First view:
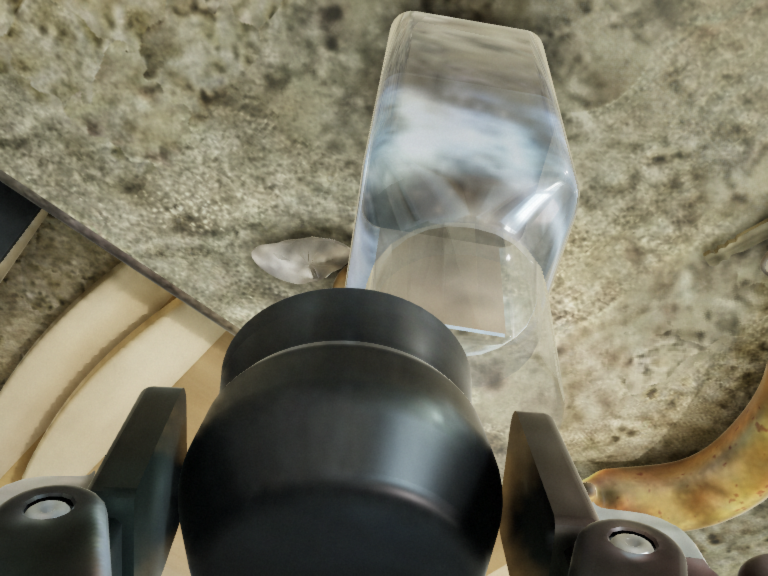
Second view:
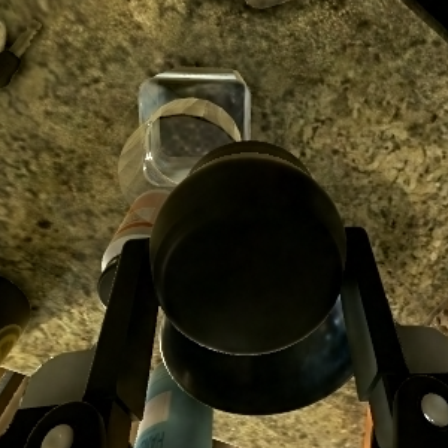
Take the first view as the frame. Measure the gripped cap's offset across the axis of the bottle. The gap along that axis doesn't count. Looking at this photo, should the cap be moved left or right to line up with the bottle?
It should be moved right.

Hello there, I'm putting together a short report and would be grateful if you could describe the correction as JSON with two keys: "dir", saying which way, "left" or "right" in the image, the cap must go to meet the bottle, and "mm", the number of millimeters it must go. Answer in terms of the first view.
{"dir": "right", "mm": 21.8}

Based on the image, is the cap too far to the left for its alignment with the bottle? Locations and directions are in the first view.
Yes

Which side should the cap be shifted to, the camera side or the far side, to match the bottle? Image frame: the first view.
The far side, 11.1 mm.

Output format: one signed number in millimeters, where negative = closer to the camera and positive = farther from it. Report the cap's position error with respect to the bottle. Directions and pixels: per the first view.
-11.1

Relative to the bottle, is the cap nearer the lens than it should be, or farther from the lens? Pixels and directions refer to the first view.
Nearer

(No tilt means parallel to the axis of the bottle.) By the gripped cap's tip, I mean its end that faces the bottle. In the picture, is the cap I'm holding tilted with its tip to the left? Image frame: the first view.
Yes
